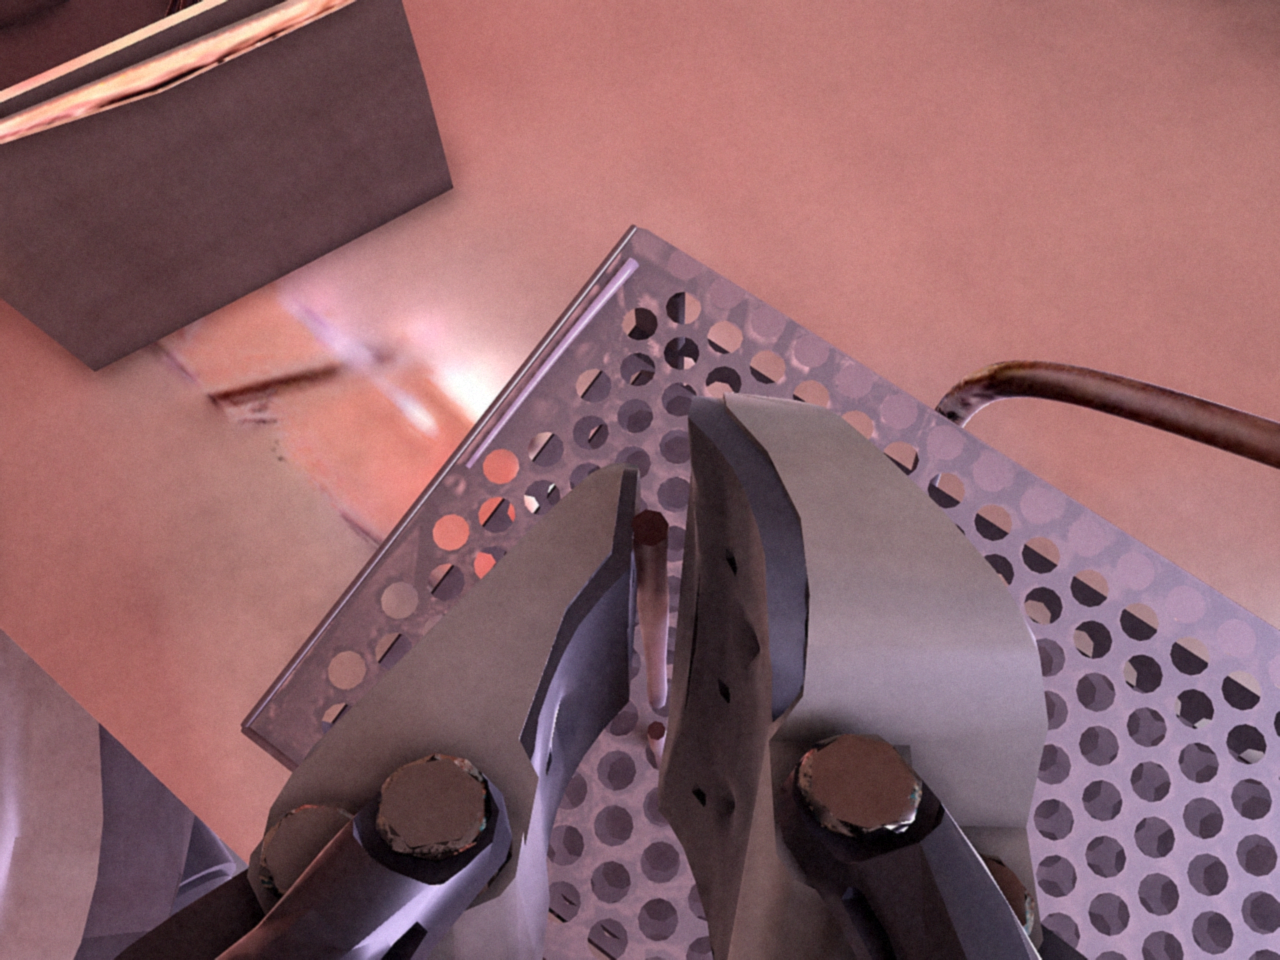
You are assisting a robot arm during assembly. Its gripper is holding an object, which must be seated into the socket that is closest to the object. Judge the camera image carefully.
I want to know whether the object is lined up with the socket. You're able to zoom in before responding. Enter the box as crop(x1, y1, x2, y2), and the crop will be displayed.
crop(620, 660, 740, 780)
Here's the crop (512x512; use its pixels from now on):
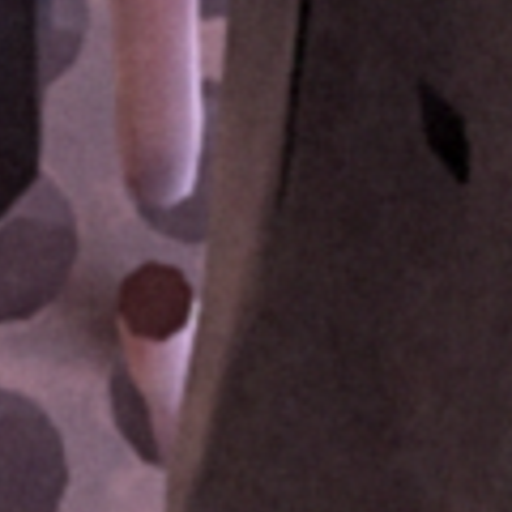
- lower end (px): (160,170)
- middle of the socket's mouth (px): (201,162)
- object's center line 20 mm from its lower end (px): (157,103)
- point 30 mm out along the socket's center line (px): (197,103)
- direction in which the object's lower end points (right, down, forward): [0.02, 0.31, 0.95]
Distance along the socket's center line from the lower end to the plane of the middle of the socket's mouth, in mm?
Hard to tell from nearly end-on: probably 5 to 31 mm. A side view would settle it.
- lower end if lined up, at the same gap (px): (198,115)
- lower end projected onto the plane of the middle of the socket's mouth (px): (167,212)
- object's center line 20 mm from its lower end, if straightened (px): (152,129)
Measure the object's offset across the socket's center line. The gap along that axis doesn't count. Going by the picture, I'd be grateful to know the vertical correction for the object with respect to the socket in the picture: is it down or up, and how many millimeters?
Up, 2 mm
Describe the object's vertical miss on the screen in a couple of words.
Too far down
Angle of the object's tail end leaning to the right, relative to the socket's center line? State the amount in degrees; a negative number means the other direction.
1
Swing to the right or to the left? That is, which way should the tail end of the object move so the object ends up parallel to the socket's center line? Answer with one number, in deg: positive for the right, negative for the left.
-1
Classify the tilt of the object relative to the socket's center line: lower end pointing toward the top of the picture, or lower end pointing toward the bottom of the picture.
down
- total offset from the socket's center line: 3 mm
